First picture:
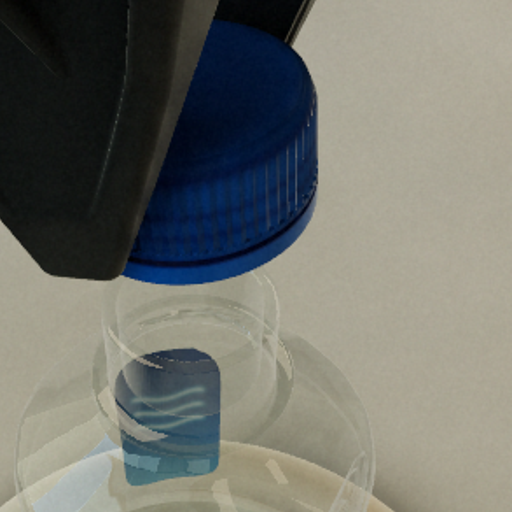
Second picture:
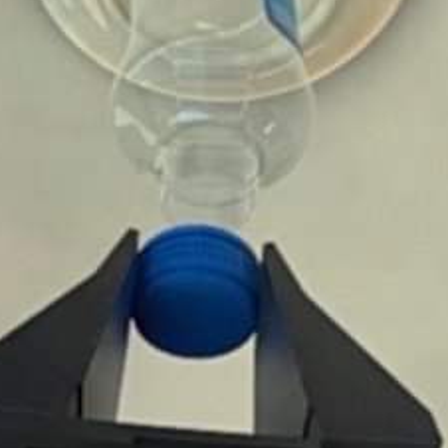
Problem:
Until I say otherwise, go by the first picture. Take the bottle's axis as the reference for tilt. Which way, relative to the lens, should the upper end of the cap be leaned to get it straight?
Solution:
Toward the lens
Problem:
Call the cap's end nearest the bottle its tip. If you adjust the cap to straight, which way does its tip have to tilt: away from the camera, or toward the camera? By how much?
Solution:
Away from the camera, 2.1 degrees
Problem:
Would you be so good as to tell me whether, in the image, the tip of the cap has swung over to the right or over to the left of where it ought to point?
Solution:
It has swung 3.8° over to the right.
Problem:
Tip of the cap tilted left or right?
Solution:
Right
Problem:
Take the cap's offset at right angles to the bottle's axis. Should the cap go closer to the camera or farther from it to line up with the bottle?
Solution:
Farther
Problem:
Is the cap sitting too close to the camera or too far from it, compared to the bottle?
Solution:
Too close
